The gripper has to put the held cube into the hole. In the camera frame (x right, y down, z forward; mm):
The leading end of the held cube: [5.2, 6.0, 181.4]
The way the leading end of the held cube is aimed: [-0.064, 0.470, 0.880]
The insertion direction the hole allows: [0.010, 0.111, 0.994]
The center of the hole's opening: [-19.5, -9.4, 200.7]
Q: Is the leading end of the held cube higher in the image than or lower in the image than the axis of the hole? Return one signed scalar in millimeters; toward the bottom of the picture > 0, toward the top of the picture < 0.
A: 17.4
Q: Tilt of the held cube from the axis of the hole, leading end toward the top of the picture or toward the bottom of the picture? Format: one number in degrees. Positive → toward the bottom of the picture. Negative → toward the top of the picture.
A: 22
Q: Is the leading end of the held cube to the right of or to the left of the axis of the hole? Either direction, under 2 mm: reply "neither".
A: Right
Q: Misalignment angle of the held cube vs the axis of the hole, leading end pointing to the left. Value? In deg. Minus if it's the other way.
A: 4
